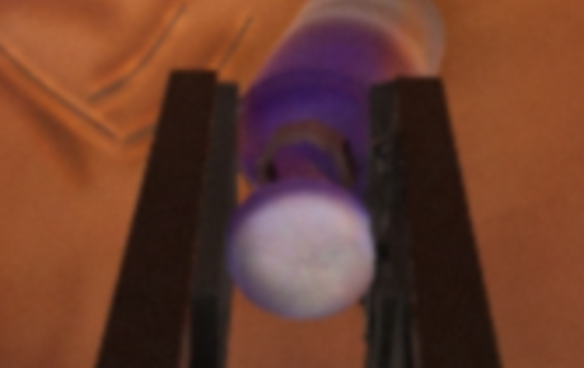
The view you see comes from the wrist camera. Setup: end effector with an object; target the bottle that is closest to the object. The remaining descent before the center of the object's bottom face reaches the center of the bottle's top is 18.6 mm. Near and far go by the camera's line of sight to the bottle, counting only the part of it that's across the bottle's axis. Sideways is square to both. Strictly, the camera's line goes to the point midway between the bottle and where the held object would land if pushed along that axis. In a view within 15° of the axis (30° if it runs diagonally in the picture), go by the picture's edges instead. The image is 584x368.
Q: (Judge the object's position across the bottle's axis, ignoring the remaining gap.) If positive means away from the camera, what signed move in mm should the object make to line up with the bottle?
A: +4 mm

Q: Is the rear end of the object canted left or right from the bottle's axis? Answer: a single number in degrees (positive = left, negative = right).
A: -11

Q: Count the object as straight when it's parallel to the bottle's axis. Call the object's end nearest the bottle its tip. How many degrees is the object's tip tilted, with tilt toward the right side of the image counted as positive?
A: -11°

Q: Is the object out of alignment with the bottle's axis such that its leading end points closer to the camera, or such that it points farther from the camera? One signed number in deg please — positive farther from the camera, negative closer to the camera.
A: 6

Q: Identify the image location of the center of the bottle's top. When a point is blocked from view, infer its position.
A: (303, 176)

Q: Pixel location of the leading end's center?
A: (302, 233)

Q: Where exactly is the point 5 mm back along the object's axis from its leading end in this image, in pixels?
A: (302, 254)

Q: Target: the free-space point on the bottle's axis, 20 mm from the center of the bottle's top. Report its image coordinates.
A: (266, 256)

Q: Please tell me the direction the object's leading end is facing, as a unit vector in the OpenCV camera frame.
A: [-0.02, -0.25, 0.97]

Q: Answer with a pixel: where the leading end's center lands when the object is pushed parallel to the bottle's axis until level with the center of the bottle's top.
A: (333, 160)

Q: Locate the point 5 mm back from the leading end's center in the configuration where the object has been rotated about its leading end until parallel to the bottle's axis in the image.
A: (292, 255)

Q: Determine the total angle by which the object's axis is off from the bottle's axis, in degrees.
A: 12°
